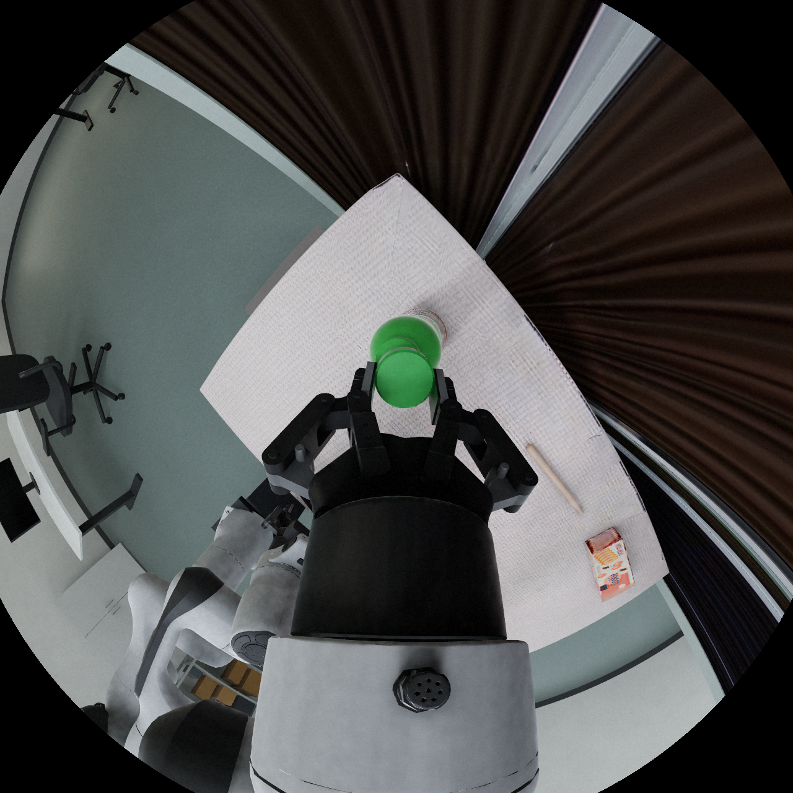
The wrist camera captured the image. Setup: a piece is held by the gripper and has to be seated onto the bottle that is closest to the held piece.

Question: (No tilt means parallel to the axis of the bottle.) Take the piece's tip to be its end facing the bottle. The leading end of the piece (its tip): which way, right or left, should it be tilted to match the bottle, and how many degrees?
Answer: Right, 9.0°
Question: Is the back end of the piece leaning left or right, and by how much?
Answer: Right, 9.0°
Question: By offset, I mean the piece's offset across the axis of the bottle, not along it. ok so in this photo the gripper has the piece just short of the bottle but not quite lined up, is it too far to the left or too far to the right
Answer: too far to the right
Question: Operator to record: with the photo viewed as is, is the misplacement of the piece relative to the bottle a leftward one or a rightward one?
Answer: Rightward
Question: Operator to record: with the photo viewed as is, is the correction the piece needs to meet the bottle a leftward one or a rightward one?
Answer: Leftward
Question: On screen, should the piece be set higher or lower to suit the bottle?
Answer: higher
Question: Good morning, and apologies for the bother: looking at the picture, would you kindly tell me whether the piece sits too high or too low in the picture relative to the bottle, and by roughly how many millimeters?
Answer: Too low, by 8 mm
